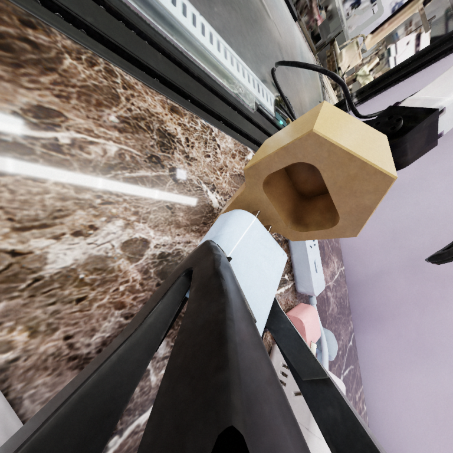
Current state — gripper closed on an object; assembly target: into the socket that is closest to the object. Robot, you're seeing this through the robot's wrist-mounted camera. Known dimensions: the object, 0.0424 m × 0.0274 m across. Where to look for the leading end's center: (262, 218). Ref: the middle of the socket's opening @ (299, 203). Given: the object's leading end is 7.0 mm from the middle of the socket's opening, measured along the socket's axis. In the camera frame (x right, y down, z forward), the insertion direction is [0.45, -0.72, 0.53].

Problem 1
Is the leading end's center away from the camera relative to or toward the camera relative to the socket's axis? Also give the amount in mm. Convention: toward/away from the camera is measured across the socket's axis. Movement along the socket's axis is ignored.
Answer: Away, 13.7 mm

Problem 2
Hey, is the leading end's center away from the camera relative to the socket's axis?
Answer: Yes

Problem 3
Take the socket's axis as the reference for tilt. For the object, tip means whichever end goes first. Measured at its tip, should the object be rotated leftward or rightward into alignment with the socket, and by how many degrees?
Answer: Leftward, 1.5°

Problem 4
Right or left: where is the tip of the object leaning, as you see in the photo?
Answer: right

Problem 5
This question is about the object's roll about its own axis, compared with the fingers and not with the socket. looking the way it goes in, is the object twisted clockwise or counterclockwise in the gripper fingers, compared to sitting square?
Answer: counterclockwise

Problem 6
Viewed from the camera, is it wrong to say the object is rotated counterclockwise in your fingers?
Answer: No

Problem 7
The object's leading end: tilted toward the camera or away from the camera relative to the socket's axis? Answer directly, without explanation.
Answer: Toward

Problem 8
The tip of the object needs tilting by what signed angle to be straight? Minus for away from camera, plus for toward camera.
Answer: -1.7°

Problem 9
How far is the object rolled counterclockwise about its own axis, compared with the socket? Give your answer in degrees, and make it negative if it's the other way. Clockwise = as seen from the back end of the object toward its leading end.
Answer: 2.8

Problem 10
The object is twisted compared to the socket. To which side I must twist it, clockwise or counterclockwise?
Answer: Clockwise

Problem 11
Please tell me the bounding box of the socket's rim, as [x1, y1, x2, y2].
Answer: [262, 162, 339, 231]

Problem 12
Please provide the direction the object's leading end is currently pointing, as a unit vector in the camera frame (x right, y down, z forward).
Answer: [0.48, -0.72, 0.50]

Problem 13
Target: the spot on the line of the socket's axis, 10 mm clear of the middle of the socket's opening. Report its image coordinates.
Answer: (295, 216)

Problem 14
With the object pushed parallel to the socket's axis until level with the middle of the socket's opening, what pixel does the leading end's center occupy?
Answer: (266, 211)
